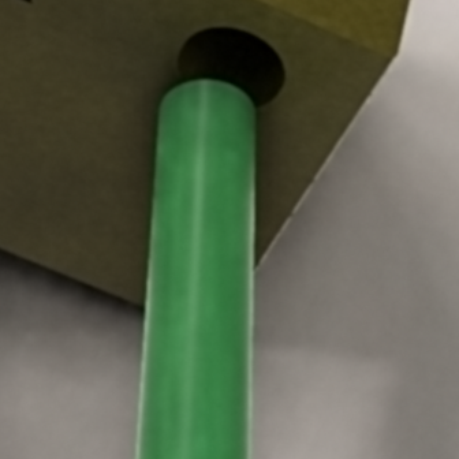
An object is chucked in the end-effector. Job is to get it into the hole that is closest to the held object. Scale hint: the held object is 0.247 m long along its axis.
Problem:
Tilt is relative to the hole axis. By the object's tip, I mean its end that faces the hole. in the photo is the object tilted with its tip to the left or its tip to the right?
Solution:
left
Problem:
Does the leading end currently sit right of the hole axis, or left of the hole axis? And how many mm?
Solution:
0.7 mm left
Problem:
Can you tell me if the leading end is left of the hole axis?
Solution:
yes
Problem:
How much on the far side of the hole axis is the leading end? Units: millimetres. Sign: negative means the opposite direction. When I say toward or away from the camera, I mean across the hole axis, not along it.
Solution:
4.9
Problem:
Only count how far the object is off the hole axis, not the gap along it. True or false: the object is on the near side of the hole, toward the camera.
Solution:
False
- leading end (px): (207, 113)
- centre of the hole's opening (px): (231, 69)
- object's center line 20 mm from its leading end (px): (198, 305)
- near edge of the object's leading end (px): (217, 80)
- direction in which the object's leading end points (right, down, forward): [0.01, -0.74, 0.68]
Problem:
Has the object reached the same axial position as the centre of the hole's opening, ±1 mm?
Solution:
yes
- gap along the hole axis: 1.0 mm
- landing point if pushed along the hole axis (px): (210, 105)
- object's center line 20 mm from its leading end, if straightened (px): (146, 297)
